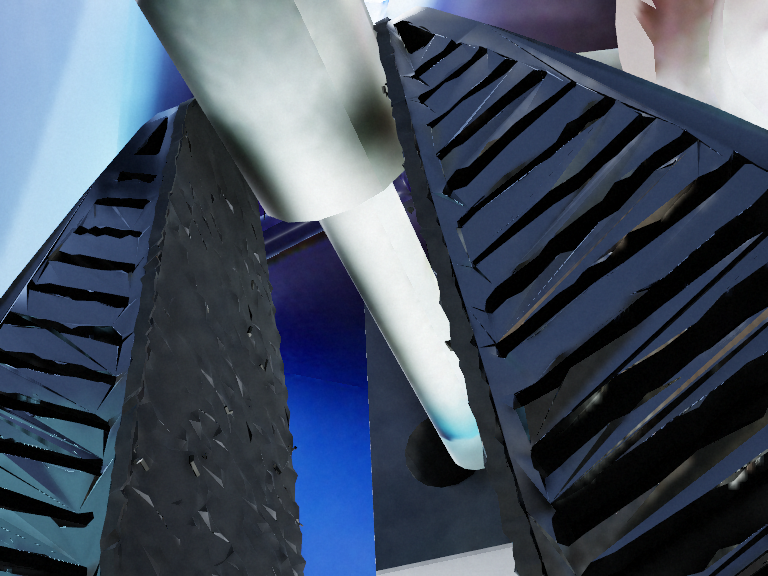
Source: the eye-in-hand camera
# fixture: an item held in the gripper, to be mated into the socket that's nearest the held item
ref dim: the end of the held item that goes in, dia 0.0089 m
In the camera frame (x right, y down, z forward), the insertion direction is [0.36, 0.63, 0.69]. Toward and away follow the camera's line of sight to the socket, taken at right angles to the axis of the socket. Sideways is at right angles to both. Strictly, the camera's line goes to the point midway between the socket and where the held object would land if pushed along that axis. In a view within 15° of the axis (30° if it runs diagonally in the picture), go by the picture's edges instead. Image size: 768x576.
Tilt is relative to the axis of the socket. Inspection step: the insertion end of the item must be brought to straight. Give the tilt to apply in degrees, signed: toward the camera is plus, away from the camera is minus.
-4°

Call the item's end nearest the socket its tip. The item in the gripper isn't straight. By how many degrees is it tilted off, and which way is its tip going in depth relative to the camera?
4°, tip toward the camera

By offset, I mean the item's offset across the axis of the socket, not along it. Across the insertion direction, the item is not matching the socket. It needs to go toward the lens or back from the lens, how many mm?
Back from the lens, 4 mm.
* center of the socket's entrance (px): (445, 447)
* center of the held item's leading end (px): (478, 443)
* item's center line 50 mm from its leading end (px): (345, 182)
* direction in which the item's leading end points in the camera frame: [0.36, 0.69, 0.63]
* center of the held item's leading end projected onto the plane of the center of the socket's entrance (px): (483, 452)
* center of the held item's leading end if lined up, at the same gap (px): (439, 439)
